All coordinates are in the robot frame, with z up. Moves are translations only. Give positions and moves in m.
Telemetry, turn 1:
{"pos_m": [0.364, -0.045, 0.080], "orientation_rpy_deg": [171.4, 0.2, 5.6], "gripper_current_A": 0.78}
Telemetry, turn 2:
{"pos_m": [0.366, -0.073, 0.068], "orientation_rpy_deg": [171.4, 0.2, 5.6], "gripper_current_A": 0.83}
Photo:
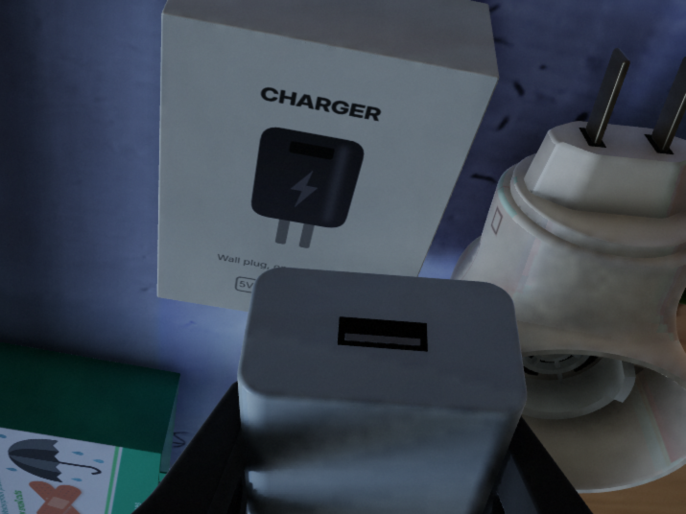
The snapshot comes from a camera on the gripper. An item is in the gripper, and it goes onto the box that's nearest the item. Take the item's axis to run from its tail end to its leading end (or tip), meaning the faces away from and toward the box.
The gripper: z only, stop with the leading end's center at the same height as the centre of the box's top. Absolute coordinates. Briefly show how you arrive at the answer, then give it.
Now at [0.366, -0.073, 0.068]
Move by [0.000, 0.000, -0.032]
x: 0.366 + 0.000 = 0.366
y: -0.073 + 0.000 = -0.073
z: 0.068 - 0.032 = 0.036
So: [0.366, -0.073, 0.036]

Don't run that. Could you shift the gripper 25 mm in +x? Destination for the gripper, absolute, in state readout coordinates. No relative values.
[0.391, -0.073, 0.068]
